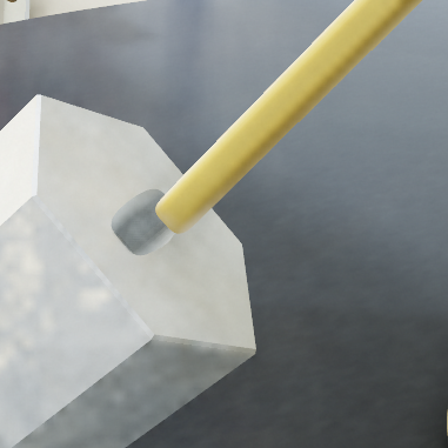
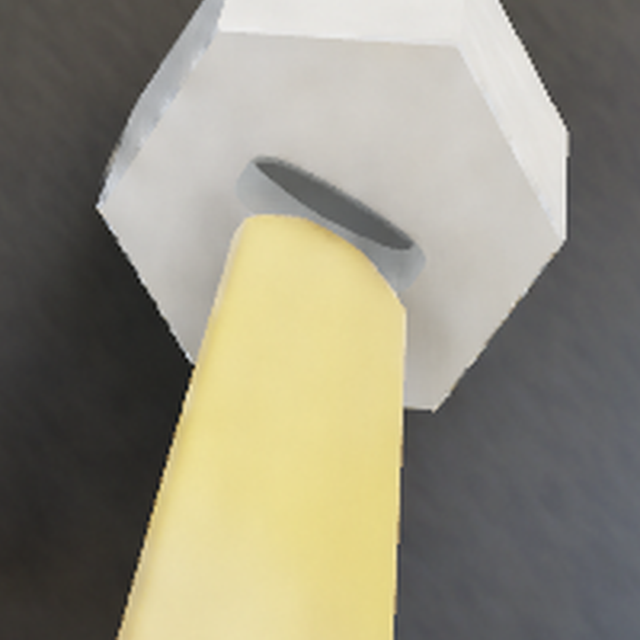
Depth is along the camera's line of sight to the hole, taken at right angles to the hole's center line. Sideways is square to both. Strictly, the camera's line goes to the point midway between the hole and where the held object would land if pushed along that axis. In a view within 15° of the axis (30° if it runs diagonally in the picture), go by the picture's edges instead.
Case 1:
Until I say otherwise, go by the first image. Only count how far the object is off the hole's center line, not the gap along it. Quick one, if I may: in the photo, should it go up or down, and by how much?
Up, 2 mm

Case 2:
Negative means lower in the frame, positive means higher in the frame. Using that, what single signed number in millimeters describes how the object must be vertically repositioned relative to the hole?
+2 mm

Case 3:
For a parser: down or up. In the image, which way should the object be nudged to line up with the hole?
up

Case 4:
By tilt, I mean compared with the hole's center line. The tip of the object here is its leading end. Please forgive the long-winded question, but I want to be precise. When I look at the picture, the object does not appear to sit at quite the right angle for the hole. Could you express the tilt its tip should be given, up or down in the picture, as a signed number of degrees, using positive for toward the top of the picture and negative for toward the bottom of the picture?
+3°

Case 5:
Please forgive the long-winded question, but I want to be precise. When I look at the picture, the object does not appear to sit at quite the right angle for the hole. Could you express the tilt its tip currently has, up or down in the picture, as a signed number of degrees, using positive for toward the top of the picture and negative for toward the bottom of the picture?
-3°

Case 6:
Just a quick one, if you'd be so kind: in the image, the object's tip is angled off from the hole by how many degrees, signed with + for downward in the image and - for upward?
+3°
